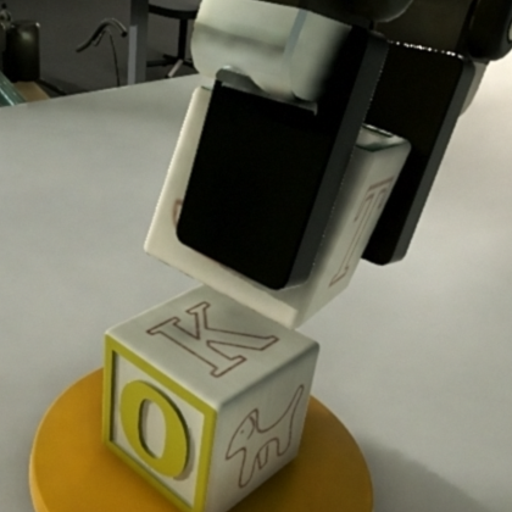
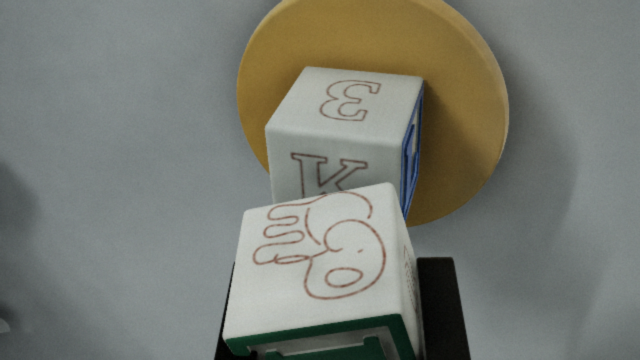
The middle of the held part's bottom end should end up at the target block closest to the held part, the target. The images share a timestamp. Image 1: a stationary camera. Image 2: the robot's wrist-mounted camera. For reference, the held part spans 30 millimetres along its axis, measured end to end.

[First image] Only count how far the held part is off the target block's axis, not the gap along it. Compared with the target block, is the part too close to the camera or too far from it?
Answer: Too far

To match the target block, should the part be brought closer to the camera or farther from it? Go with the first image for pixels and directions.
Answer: Closer

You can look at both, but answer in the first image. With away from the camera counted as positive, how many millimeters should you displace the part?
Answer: -2 mm

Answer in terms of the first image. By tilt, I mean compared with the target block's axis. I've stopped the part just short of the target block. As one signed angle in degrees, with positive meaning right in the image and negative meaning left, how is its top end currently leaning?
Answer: 13°

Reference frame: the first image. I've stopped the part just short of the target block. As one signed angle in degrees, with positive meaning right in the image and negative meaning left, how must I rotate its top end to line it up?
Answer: -13°

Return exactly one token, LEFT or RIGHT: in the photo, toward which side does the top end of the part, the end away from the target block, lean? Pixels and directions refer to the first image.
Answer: RIGHT

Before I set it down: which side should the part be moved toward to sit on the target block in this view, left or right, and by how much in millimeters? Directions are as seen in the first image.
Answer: Left, 5 millimeters

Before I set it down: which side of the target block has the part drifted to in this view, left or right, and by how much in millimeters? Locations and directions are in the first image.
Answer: Right, 5 millimeters

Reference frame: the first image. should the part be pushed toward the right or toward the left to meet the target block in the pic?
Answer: toward the left

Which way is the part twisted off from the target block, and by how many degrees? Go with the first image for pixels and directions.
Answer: Counterclockwise, 13°

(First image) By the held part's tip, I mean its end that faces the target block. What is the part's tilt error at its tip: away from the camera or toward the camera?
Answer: The tip is off by 8° toward the camera.

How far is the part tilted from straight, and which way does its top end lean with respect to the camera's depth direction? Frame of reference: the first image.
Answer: 8 degrees, top end away from the camera
